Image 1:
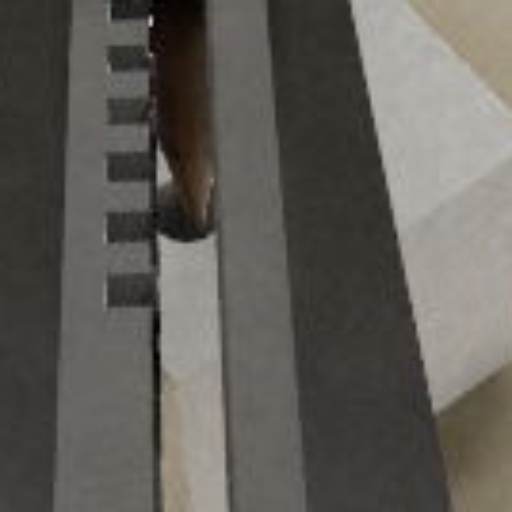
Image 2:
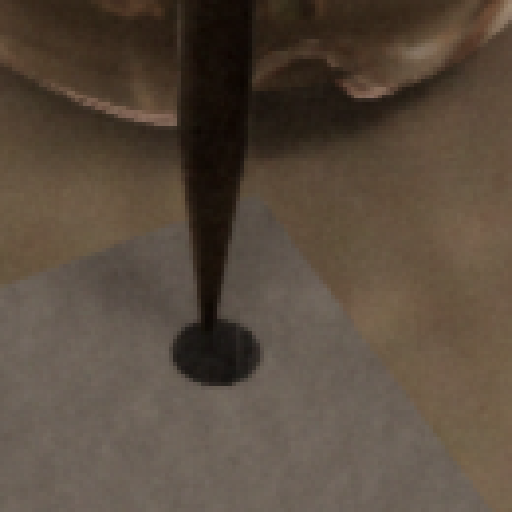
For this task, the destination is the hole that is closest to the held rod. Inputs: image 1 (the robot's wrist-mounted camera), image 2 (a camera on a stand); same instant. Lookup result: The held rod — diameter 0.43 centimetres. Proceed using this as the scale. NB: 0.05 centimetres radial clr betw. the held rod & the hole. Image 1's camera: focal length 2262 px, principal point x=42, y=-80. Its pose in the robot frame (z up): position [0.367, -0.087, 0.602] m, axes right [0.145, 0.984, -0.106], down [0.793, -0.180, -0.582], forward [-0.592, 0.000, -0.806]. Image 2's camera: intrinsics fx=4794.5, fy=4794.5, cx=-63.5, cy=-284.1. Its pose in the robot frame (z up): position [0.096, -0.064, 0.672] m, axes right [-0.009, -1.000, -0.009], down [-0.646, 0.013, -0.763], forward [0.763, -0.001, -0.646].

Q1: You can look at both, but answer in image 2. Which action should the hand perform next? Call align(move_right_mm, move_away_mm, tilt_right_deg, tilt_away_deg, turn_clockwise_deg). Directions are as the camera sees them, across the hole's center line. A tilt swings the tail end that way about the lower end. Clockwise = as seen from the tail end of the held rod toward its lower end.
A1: align(0.6, -1.6, 0, -4, 0)
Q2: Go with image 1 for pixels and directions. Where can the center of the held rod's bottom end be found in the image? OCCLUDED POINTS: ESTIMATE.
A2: x=197, y=226
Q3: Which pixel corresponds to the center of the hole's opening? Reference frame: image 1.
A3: x=186, y=209
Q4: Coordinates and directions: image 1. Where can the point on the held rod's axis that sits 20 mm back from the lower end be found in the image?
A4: x=185, y=98
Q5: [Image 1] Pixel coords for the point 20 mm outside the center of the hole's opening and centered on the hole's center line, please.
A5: x=169, y=61
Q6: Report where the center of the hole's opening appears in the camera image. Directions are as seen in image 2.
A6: x=216, y=352
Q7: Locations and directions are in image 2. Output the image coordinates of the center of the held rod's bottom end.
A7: x=207, y=328
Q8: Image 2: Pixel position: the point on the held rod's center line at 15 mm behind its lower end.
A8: x=213, y=139
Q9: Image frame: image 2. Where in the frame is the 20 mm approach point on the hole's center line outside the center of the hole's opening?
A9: x=226, y=114
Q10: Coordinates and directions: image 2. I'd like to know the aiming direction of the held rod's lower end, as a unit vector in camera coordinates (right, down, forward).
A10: [0.01, 0.81, 0.59]
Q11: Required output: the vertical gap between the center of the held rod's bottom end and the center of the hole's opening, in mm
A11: 0
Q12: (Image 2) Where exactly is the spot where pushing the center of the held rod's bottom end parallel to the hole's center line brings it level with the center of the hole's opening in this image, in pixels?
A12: x=207, y=331
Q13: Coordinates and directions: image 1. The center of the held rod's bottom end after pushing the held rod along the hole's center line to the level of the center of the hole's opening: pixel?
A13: x=197, y=228
